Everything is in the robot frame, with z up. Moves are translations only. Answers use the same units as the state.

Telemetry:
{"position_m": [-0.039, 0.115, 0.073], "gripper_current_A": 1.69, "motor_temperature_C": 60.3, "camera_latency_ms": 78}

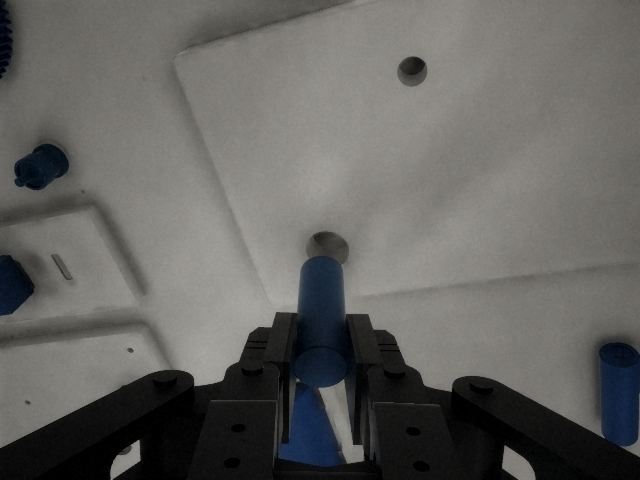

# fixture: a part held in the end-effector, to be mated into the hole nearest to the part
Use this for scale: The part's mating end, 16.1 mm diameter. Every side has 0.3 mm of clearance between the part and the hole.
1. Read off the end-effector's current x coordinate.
-0.039
